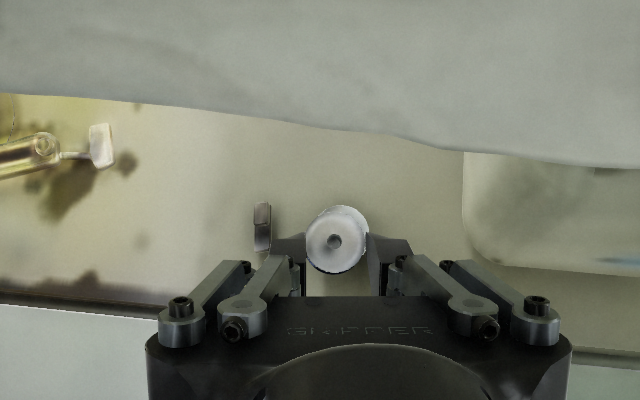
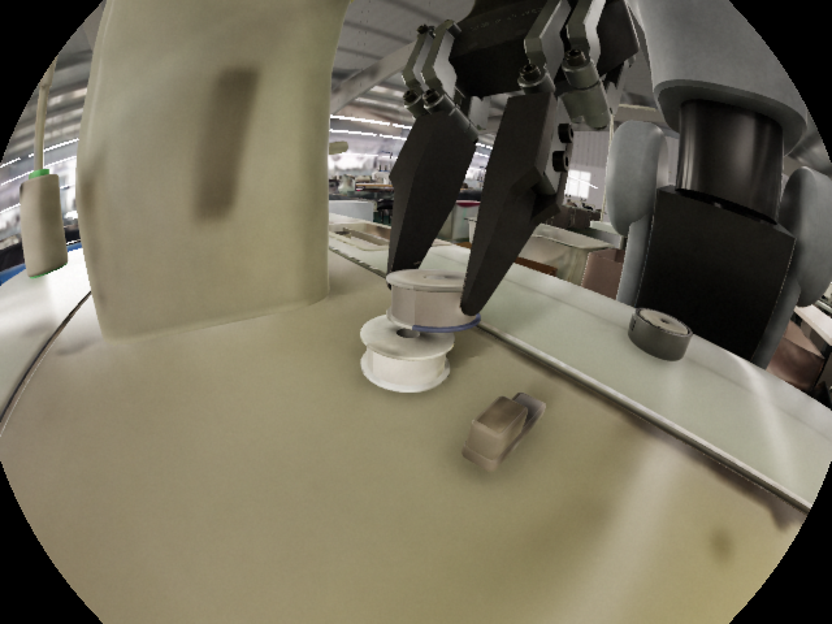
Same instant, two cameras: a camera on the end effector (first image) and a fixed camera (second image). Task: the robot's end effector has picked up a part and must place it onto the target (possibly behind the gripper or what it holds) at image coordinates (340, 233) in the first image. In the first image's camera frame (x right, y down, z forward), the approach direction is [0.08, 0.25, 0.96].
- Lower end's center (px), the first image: (333, 245)
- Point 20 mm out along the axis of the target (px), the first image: (337, 223)
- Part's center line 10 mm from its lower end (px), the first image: (334, 241)
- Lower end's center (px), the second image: (433, 315)
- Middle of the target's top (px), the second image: (408, 332)
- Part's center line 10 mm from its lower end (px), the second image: (435, 279)
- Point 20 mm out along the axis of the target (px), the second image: (413, 259)
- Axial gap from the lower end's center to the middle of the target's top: 0.0043 m
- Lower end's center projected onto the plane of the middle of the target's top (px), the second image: (431, 330)
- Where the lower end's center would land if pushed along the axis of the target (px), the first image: (333, 247)

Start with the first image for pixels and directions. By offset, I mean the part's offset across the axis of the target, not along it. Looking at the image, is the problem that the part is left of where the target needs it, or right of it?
It's left of it.

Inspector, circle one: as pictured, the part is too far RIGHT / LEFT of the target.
Left

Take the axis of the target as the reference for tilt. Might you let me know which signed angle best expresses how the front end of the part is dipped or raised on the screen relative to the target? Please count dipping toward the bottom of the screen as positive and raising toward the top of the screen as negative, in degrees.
-1.9°

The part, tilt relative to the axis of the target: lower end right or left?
Left

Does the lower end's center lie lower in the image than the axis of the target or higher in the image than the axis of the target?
Lower

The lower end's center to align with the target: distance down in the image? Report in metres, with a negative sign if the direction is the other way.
-0.0063
